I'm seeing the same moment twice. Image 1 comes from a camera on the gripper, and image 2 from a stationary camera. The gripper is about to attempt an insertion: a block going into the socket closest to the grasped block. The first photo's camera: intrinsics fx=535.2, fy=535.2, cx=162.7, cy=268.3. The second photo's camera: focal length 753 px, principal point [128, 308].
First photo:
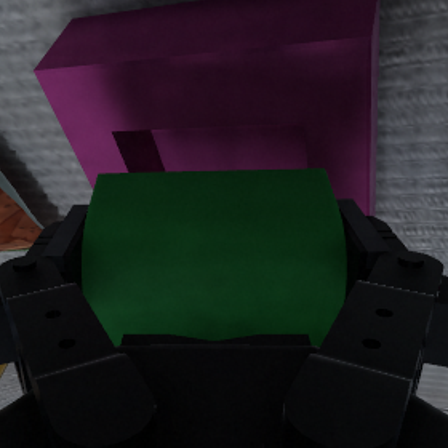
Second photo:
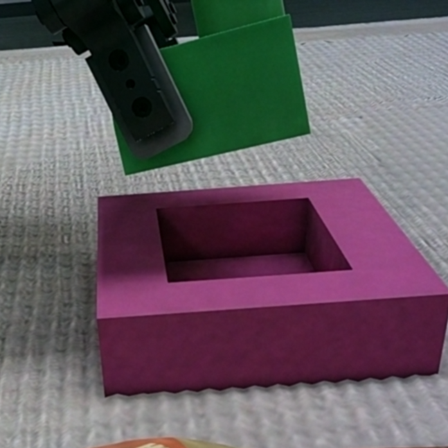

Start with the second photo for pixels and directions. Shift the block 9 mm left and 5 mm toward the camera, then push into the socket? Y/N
No. That move goes the wrong way. Swing the block's rear end 12 degrees right and 16 degrees toward the camera, pivoting on its leading end. Turn it 11 degrees counterclockwise, as seen from its rear end. Shift the block 9 mm right and 5 mm toward the camera. Then slide it straight in.
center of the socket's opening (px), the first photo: [219, 200]
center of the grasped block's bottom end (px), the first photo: [209, 258]
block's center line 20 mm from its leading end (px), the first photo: [210, 303]
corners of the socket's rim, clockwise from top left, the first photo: [110, 131], [303, 122], [317, 261], [162, 253]
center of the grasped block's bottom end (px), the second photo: [222, 147]
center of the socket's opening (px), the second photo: [245, 236]
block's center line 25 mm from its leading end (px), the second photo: [208, 79]
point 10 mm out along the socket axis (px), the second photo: [245, 212]
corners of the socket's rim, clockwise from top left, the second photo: [155, 208], [309, 197], [353, 269], [167, 283]
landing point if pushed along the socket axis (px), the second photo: [222, 230]
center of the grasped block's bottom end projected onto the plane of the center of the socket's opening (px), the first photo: [233, 184]
